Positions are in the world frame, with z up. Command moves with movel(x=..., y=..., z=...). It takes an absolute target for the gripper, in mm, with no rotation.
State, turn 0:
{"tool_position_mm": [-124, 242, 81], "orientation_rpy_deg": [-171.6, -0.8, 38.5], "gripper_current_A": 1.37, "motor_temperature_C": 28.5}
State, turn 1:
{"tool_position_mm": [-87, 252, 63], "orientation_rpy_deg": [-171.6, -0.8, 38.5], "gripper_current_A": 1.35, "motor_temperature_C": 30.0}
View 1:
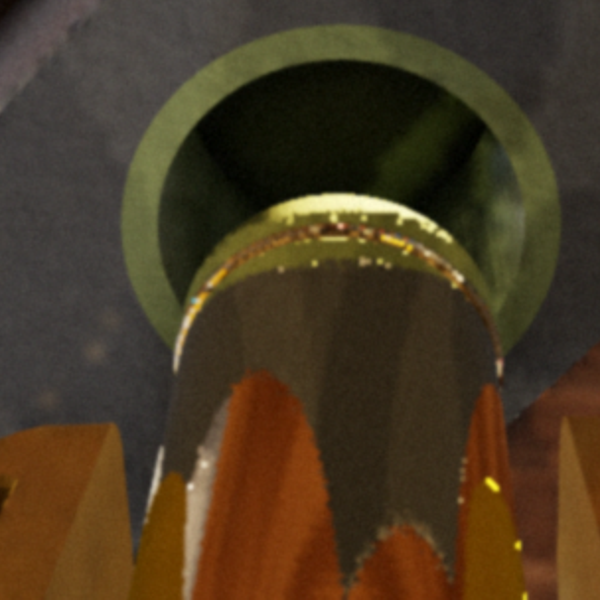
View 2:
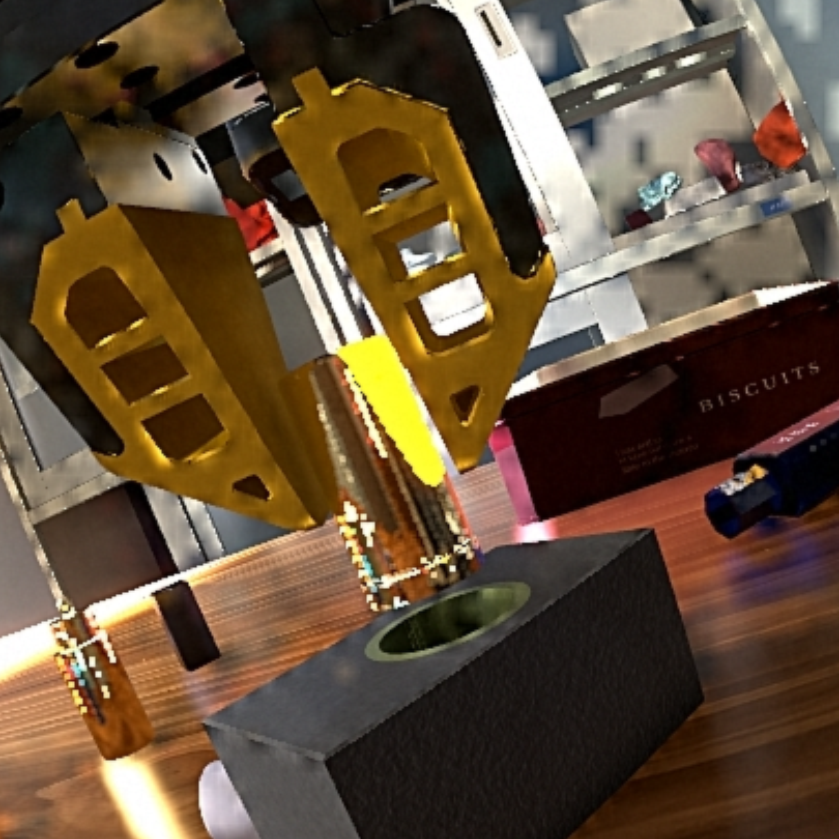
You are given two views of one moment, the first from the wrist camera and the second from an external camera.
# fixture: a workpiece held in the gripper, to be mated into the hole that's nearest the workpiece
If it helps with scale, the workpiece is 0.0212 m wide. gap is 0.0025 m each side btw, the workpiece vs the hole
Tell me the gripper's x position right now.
-87 mm
